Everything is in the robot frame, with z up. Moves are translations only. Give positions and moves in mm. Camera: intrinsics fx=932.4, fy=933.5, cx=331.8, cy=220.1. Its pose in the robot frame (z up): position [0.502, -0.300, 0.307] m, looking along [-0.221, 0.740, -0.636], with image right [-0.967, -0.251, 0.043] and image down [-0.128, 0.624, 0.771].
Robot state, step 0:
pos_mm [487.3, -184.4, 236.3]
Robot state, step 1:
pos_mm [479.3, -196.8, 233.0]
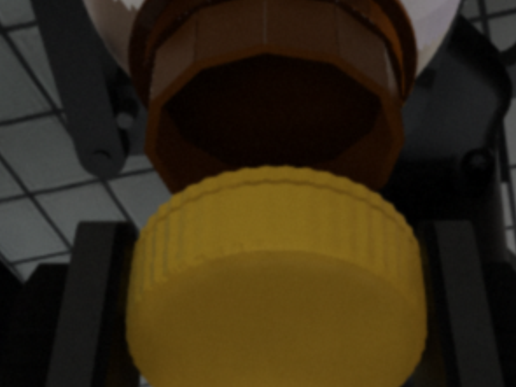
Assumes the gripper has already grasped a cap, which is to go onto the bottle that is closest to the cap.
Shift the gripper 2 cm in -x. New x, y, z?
[459.3, -196.8, 233.0]

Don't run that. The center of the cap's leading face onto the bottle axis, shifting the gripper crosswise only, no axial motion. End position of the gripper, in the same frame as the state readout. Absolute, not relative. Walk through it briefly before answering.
Now at [479.3, -196.8, 233.0]
Move by [3.7, -15.5, 0.0]
x: 479.3 + 3.7 = 483.0
y: -196.8 - 15.5 = -212.3
z: 233.0 + 0.0 = 233.0
Final answer: [483.0, -212.3, 233.0]

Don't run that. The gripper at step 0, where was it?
[487.3, -184.4, 236.3]

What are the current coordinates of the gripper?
[479.3, -196.8, 233.0]
